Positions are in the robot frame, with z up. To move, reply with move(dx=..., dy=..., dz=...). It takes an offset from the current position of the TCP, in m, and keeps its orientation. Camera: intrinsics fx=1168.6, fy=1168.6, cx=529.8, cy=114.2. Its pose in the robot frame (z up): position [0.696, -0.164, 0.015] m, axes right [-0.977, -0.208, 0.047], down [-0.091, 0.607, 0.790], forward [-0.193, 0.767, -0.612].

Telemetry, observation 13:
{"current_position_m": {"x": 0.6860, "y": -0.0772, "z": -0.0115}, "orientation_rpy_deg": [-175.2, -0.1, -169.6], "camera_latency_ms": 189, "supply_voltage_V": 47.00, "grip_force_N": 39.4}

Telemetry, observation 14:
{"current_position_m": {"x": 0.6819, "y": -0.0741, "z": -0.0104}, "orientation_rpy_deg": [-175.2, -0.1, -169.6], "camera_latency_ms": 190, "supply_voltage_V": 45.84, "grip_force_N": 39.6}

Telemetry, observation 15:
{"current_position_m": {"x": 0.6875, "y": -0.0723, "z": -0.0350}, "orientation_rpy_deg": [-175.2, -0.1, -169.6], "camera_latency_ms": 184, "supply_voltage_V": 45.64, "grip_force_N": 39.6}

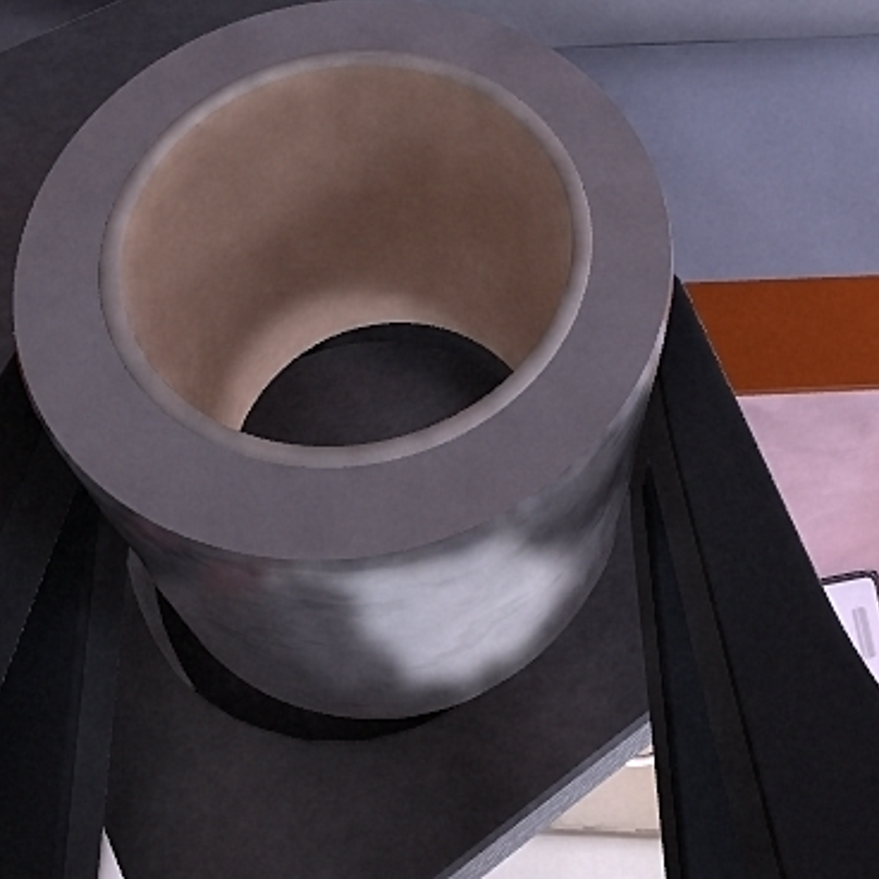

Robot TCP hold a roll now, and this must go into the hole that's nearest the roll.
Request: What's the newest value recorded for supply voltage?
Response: 45.64 V

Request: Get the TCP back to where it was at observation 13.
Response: move(dx=-0.0015, dy=-0.0049, dz=0.0235)

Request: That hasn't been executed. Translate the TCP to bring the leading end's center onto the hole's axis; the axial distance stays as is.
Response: move(dx=0.0060, dy=0.0012, dz=-0.0053)
